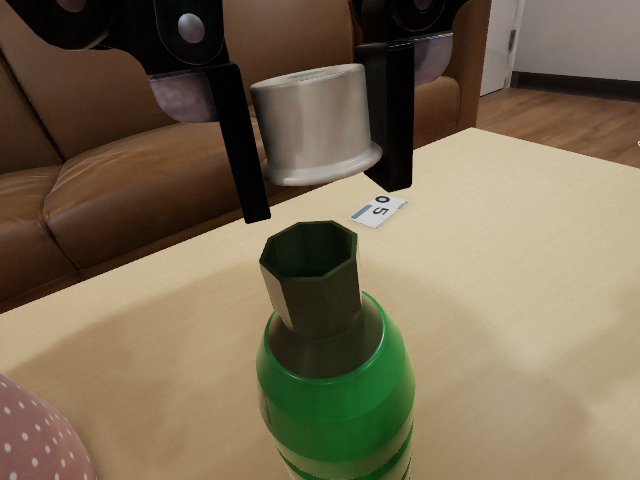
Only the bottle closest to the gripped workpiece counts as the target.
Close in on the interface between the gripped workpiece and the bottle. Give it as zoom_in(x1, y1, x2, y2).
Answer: zoom_in(150, 70, 490, 410)
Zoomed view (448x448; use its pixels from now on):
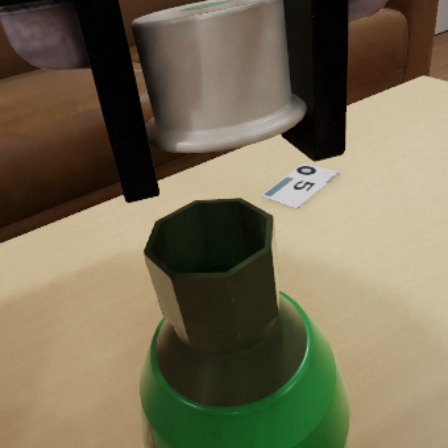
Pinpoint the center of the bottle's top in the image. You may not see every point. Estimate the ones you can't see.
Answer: (209, 233)
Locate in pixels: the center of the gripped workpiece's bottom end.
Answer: (224, 121)
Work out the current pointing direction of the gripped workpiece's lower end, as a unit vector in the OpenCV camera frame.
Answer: [0.17, 0.85, 0.50]
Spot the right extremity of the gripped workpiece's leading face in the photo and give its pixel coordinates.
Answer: (305, 105)
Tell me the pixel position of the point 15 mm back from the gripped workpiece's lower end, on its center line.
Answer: (212, 51)
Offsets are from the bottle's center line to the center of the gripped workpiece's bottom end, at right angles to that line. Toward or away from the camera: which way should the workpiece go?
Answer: Toward the camera
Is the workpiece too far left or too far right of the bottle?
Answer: right
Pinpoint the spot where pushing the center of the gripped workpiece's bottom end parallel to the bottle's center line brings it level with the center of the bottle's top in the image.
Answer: (235, 189)
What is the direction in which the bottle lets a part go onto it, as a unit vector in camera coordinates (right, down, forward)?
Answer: [0.14, 0.80, 0.58]
